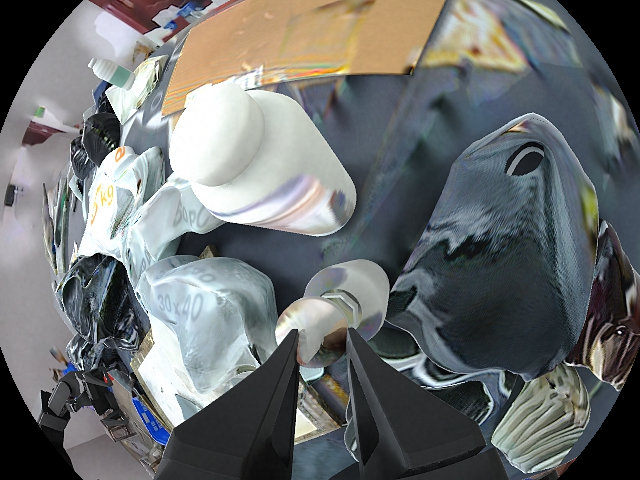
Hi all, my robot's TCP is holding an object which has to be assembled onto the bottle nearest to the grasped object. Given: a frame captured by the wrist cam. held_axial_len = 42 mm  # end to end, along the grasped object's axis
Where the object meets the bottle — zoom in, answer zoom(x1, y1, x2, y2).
zoom(250, 250, 410, 410)
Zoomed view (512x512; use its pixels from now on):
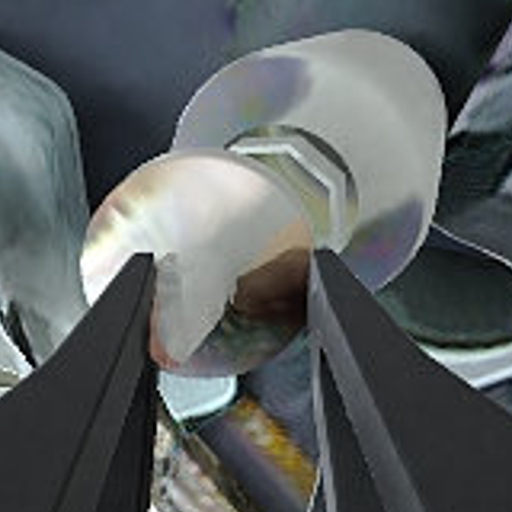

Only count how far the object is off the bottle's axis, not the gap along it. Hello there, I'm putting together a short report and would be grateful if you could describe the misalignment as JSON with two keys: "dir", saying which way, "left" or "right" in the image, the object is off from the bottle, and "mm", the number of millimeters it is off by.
{"dir": "left", "mm": 3.9}

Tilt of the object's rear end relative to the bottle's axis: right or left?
Right

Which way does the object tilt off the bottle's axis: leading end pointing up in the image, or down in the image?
Down
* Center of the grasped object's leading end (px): x=206, y=250
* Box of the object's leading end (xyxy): [101, 146, 315, 346]
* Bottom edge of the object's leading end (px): x=206, y=347
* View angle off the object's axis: 19 deg
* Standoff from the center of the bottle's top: 25.0 mm
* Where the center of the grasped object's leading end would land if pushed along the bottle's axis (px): x=247, y=212
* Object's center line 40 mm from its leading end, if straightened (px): x=100, y=347
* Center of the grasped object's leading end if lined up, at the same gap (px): x=228, y=257
